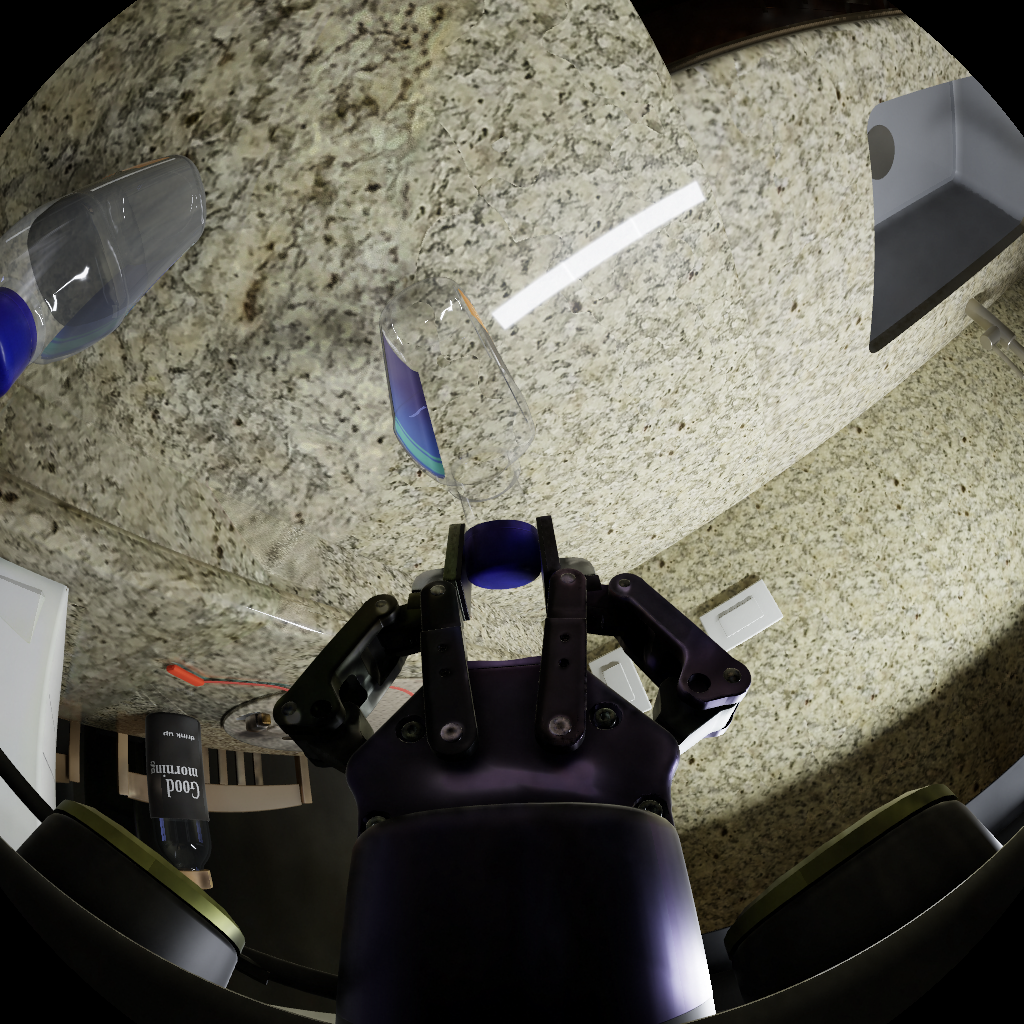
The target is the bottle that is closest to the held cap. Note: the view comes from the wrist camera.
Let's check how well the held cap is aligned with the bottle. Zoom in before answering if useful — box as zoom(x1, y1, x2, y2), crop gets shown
zoom(410, 400, 630, 620)
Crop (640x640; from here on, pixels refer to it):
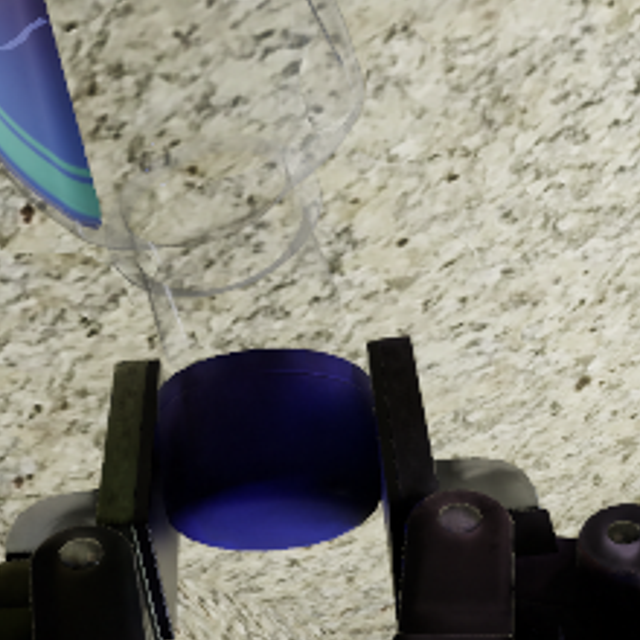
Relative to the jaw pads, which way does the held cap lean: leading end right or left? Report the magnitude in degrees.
0°
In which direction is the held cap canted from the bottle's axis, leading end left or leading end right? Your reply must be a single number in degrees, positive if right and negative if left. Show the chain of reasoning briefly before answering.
Leading end at (263, 394)
10 mm back along its center line: (268, 460)
If it were straight, that would be at (284, 452)
The difference has a component of 17.2 px left
At about 7.29 px/mm, that's 17.2 / 7.29 = 2.4 mm
Its back end leans asin(2.4 / 10) = 14° that way, so its leading end points right
Final answer: 14
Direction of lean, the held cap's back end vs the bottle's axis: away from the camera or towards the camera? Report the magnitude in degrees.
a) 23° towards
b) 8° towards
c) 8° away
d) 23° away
c
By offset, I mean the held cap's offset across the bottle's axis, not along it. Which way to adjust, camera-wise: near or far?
Near.
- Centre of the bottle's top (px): (219, 232)
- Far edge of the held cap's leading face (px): (281, 435)
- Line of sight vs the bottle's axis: 50°
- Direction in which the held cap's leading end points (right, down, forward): [-0.08, -0.88, 0.46]
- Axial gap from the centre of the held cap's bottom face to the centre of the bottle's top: 23.6 mm
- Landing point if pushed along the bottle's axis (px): (220, 271)
